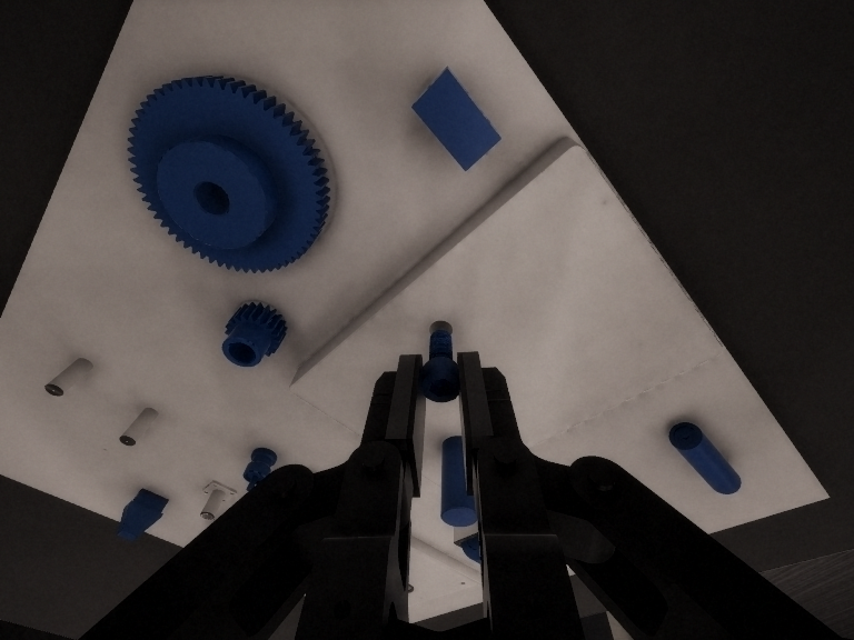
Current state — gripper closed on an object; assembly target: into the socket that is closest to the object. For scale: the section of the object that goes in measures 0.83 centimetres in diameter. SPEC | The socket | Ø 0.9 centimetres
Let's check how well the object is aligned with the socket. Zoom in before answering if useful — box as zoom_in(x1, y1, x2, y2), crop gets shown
zoom_in(380, 290, 500, 410)
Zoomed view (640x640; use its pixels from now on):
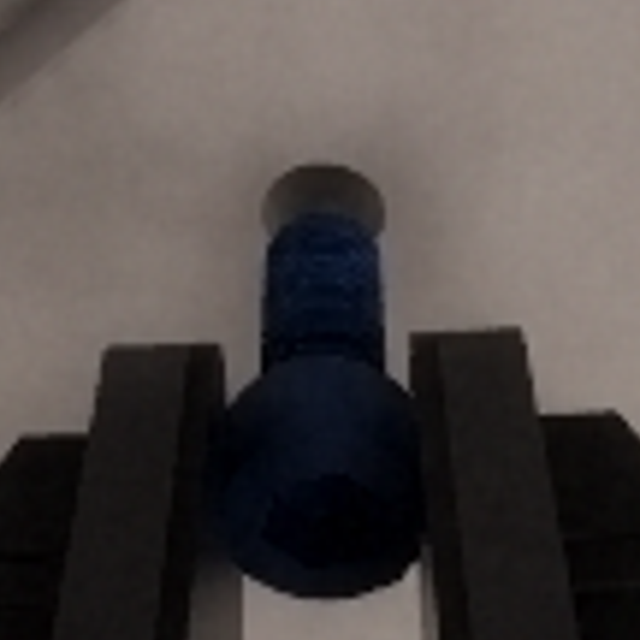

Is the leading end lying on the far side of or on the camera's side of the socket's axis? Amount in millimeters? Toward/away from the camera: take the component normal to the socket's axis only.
1 mm to the camera's side

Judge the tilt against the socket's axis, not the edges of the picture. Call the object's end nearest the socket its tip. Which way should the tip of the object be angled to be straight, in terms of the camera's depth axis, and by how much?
Toward the camera, 4°

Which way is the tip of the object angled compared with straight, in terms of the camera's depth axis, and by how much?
Away from the camera, 4°
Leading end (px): (322, 258)
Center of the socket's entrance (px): (322, 214)
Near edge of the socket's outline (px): (324, 164)
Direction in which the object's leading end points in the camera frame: [0.04, -0.51, 0.86]
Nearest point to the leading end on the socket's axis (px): (321, 267)
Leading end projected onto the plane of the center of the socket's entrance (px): (324, 206)
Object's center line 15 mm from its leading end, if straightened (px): (317, 400)
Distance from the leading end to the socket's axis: 1 mm
